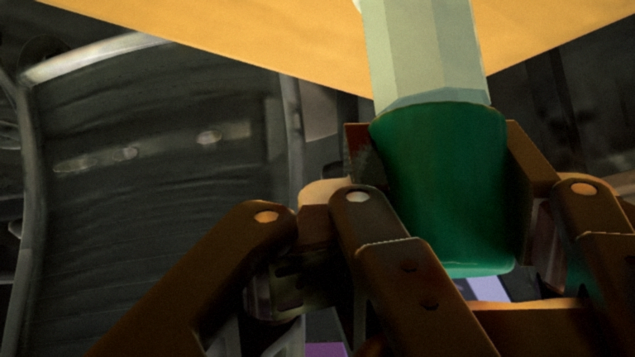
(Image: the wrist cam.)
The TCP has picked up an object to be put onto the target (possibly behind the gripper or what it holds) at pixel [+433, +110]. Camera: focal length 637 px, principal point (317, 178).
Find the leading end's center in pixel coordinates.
(435, 122)
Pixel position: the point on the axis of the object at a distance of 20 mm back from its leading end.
(439, 199)
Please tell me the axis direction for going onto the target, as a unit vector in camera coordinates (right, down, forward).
[-0.11, -0.96, 0.26]
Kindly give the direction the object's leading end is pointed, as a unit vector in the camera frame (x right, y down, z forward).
[-0.01, -0.97, 0.23]
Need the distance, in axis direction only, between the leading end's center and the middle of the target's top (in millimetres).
2
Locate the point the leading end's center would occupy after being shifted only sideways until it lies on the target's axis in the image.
(435, 119)
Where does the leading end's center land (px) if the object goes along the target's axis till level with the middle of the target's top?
(433, 113)
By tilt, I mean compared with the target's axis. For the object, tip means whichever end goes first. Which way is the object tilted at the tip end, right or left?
Right
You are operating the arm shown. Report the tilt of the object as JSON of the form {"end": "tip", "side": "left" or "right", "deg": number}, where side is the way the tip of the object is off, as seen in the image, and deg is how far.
{"end": "tip", "side": "right", "deg": 6}
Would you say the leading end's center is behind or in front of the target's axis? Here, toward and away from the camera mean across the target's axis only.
behind
